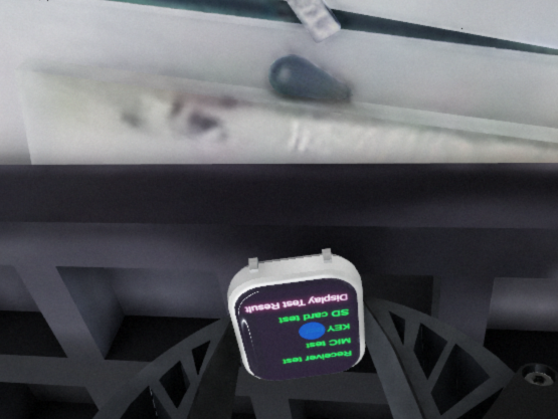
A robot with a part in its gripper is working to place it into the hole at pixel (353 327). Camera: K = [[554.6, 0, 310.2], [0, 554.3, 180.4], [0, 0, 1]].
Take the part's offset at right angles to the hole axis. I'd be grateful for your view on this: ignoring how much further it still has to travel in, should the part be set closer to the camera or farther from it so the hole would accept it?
farther
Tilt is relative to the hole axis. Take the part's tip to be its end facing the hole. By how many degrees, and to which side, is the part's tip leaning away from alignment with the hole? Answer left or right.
12 degrees, left
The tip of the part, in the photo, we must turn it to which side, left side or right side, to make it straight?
right
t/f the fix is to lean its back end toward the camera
false
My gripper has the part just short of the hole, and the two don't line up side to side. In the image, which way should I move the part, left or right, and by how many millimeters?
Right, 18.4 mm
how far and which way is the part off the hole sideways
18.4 mm left
